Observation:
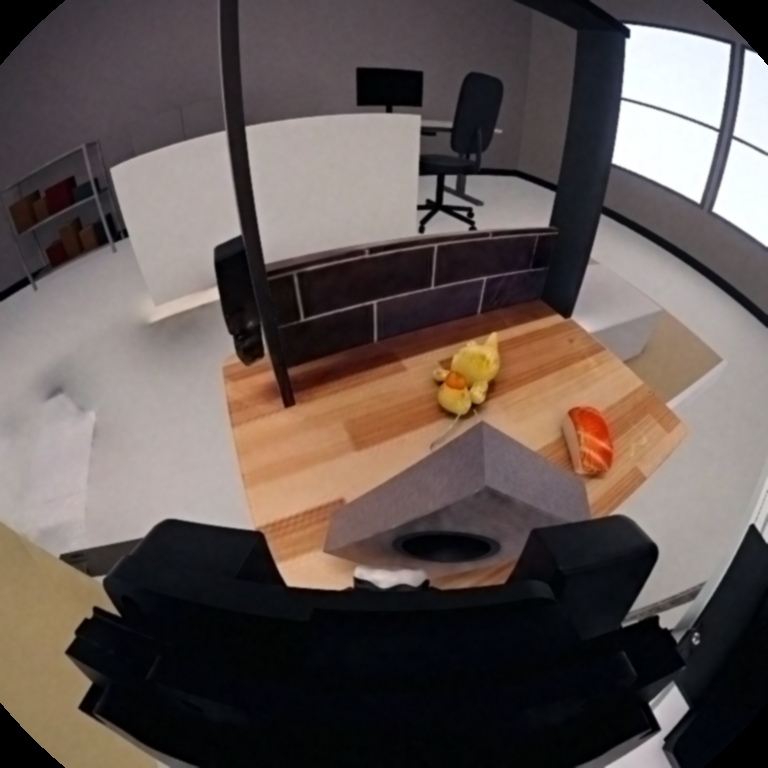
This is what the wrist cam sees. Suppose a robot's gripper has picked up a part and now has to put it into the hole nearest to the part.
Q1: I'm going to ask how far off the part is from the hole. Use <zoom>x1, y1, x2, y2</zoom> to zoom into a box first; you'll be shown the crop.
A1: <zoom>230, 360, 550, 680</zoom>
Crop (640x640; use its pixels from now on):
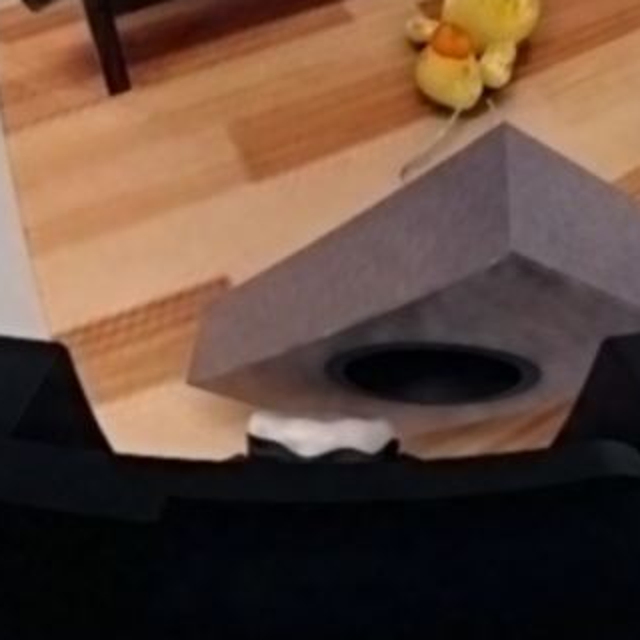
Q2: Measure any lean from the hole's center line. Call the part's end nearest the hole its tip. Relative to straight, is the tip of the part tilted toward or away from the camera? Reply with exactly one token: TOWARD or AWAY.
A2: TOWARD
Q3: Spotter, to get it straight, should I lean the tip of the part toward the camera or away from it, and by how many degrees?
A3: Away from the camera, 16°
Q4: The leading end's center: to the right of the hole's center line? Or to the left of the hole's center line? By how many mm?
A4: 22.9 mm left
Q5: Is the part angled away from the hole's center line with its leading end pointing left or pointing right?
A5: Left
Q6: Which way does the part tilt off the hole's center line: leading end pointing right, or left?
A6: Left
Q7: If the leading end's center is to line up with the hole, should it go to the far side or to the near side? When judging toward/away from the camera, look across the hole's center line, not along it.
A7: Near side
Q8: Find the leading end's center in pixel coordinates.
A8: (323, 412)
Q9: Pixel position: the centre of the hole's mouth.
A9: (432, 378)
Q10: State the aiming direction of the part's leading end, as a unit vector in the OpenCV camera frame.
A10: [0.04, -0.88, 0.47]
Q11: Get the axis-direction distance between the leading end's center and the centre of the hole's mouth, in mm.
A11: 6.6
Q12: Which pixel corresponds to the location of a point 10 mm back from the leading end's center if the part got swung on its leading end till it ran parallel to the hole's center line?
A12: (317, 454)
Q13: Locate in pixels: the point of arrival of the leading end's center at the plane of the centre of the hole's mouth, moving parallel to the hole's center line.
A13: (326, 385)
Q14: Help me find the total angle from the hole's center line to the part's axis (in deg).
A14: 17
